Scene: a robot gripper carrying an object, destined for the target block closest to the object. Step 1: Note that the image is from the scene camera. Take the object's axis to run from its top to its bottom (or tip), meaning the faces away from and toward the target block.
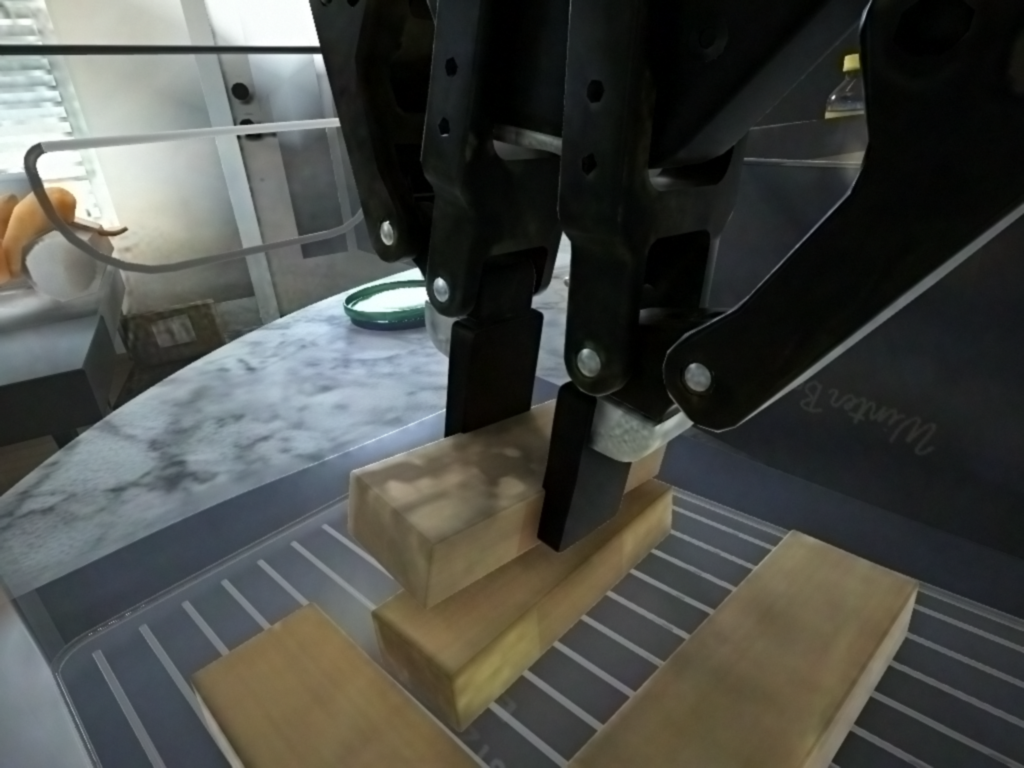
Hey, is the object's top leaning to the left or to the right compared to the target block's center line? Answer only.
right
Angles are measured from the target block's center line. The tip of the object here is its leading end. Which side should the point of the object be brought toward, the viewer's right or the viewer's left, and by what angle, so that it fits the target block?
The viewer's right, 13°
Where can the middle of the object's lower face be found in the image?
[522, 499]
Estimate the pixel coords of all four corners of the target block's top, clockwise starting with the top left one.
[366, 611], [593, 454], [675, 485], [451, 681]
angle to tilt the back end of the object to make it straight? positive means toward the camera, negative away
-2°
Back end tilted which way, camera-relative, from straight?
Toward the camera.
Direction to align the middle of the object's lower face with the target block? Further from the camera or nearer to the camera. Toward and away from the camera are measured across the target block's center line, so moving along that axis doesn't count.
nearer
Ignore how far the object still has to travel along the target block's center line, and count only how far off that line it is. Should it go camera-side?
Yes.
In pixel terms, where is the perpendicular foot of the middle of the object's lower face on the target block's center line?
[536, 507]
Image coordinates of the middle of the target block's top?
[538, 541]
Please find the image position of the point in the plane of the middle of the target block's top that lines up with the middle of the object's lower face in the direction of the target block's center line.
[525, 532]
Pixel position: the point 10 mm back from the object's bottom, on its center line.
[529, 463]
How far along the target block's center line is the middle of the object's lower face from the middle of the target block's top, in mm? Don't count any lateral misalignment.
9.3 mm
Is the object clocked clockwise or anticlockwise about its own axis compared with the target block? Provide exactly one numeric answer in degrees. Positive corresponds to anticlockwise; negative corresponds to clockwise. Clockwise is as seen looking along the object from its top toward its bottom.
-1
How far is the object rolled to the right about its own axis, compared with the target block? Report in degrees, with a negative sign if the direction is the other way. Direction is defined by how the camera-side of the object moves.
-1
